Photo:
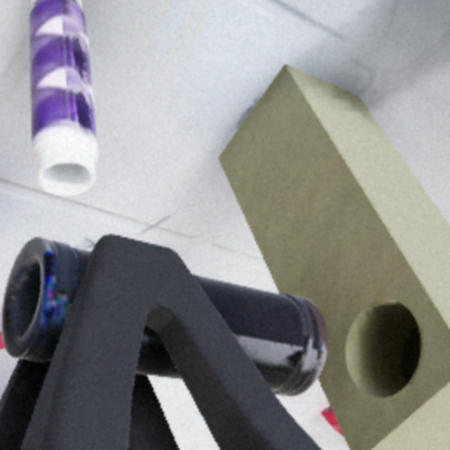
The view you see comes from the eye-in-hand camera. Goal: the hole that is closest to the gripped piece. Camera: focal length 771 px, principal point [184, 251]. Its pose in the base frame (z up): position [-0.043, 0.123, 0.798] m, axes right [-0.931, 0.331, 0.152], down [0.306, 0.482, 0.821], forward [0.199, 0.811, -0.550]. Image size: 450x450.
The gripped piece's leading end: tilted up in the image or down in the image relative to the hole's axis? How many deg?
0 deg

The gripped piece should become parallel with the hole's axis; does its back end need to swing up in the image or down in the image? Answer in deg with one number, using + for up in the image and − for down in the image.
0

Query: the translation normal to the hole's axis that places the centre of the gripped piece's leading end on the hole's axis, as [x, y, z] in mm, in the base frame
[-3.6, -2.7, -0.5]

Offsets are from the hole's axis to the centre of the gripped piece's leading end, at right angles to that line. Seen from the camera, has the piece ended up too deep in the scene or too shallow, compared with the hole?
Too deep

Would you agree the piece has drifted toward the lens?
No

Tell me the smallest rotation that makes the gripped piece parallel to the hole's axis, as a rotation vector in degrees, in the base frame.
[-1, 0, -1]

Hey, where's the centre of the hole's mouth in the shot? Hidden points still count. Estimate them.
[381, 348]

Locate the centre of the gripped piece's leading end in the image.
[294, 346]

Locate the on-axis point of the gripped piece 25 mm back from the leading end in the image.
[189, 327]

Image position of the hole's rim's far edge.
[346, 341]

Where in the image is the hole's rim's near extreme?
[420, 355]

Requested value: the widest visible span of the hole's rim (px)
99

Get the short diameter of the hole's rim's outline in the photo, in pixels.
75

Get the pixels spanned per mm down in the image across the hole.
4.8

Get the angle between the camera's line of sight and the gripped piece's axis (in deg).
50

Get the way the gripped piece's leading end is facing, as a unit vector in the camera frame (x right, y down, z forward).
[0.83, 0.20, 0.51]

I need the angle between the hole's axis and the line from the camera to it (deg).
43

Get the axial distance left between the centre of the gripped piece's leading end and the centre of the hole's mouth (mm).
20.6

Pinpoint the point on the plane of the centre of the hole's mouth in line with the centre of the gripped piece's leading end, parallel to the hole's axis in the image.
[367, 359]
